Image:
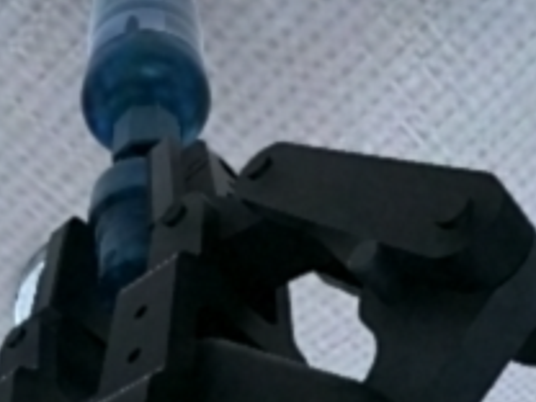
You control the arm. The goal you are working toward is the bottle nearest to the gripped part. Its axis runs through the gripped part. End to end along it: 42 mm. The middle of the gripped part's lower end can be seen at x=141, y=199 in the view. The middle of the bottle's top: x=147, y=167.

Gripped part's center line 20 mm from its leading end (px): x=139, y=241
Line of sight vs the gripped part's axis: 27°
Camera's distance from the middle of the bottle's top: 20.6 cm
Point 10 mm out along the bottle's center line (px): x=147, y=190
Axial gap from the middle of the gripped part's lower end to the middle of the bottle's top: 15 mm
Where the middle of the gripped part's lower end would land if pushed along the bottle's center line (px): x=141, y=164
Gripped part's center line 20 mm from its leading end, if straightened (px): x=141, y=253
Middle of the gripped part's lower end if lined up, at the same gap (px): x=147, y=203
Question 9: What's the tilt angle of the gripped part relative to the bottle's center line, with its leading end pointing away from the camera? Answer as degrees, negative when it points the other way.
+10
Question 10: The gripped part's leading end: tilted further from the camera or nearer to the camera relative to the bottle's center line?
Further
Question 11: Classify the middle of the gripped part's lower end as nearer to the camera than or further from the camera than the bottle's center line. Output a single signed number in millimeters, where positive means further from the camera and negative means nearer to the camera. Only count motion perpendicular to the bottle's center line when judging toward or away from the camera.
-1
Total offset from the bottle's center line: 2 mm
